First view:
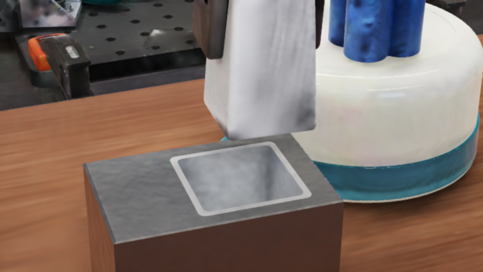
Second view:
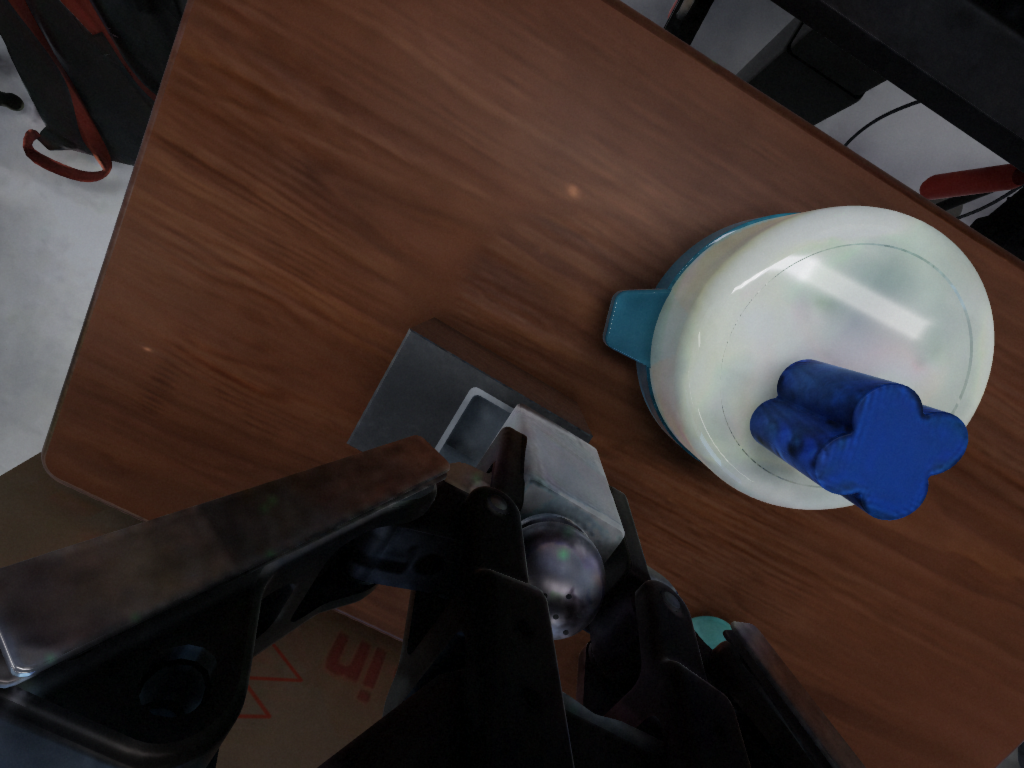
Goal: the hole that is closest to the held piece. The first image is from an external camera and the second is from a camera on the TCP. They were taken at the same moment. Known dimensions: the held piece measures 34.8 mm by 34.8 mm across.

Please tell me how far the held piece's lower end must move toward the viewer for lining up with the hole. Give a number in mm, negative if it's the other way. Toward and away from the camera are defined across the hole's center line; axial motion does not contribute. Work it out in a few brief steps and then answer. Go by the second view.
The second view: leading end at (533, 462), hole at (492, 454)
The first view: leading end at (258, 116), hole at (238, 176)
Let g be the gap along the axis, d the offset away from the second view's camera, and s the offset to the right in the second view
s ≈ 16.1 mm
In the second view it looks 0.5 mm out along the axis: 0.38 g + 0.92 d - 0.1 s = 0.5
In the first view it looks 22.9 mm out along the axis: 0.85 g - 0.35 d + 0.39 s = 22.9
Solving: g = 17.5 mm, d = -4.9 mm
Answer: -4.9
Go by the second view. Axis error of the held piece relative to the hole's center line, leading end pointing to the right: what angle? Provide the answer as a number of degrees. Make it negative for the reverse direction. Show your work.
Leading end at (533, 462)
50 mm back along its center line: (543, 536)
If it were straight, that would be at (538, 538)
The difference has a component of 4.8 px to the right
At about 3.82 px/mm, that's 4.8 / 3.82 = 1.3 mm
Its tail end leans asin(1.3 / 50) = 1° that way, so its leading end points to the left
Answer: -1
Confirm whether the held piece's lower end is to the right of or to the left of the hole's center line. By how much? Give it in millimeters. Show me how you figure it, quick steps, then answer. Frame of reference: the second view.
Leading end at (533, 462), hole at (492, 454)
Gap along the axis ≈ 17.5 mm
Pushed straight in, it lands at (532, 445)
Its miss has a component of 39.4 px to the right
Scale that way ≈ 2.44 px/mm
Offset = 39.4 / 2.44 = 16.1 mm
Answer: 16.1 mm right
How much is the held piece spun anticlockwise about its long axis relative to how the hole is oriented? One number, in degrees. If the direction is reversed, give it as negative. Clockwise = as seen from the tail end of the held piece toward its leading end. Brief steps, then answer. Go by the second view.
Across its leading end, its midline runs from (493, 438) to (571, 485)
Matched to the hole, that would run from (493, 439) to (572, 484)
So it's rolled about 1° clockwise
Answer: -1
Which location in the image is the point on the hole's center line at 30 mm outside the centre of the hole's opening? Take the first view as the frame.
(239, 105)
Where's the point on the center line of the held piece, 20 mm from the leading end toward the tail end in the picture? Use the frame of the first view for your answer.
(259, 68)
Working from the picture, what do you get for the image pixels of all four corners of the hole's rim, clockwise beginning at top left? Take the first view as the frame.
(175, 159), (269, 144), (305, 194), (204, 212)
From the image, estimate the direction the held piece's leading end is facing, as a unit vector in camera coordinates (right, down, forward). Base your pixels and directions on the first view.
[-0.02, 0.88, 0.47]
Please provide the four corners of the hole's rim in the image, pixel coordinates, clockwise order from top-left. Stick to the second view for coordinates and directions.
(475, 392), (556, 440), (508, 513), (428, 469)
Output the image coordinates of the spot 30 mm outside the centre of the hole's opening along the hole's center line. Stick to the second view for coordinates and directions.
(487, 487)
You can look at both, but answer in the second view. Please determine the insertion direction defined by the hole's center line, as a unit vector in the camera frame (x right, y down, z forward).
[0.02, -0.23, 0.97]
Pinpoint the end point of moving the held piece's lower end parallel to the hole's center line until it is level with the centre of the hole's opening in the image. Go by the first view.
(257, 156)
